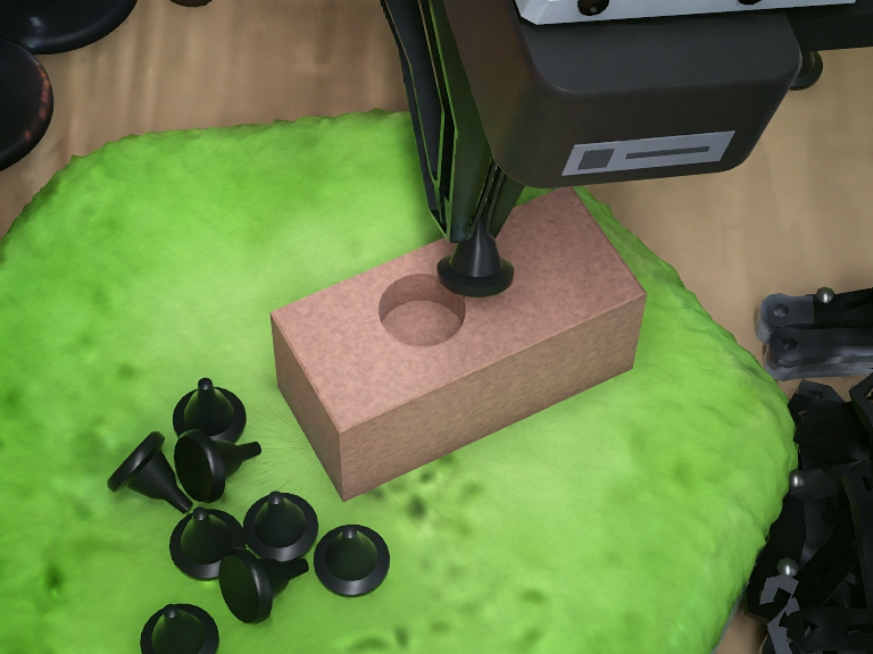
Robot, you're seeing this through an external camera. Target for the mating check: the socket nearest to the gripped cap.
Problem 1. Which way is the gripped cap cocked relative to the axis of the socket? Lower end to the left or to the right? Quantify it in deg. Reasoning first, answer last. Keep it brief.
Lower end at (474, 280)
10 mm back along its center line: (477, 236)
If it were straight, that would be at (476, 252)
The difference has a component of 0.9 px to the right
At about 5.01 px/mm, that's 0.9 / 5.01 = 0.2 mm
Its tail end leans asin(0.2 / 10) = 1° that way, so its lower end points to the left
Answer: left, 1°
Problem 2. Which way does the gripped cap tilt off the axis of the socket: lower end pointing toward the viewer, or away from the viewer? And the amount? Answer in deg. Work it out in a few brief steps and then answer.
Lower end at (474, 280)
10 mm back along its center line: (477, 236)
If it were straight, that would be at (476, 252)
The difference has a component of 19.2 px away from the viewer
At about 4.11 px/mm, that's 19.2 / 4.11 = 4.7 mm
Its tail end leans asin(4.7 / 10) = 28° that way, so its lower end points toward the viewer
Answer: toward, 28°
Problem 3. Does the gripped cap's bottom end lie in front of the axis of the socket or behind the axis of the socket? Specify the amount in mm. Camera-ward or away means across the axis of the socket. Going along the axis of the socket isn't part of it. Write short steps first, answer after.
Lower end at (474, 280), socket at (422, 309)
Gap along the axis ≈ 6.7 mm
Pushed straight in, it lands at (473, 298)
Its miss has a component of 13.0 px away from the viewer
Scale that way ≈ 4.07 px/mm
Offset = 13.0 / 4.07 = 3.2 mm
Answer: behind, 3.2 mm
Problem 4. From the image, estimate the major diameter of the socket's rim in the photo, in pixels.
88 px
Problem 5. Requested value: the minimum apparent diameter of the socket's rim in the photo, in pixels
73 px
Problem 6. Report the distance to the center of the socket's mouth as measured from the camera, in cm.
39.8 cm
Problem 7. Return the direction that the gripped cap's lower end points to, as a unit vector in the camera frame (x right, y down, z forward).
[-0.05, 0.87, 0.50]
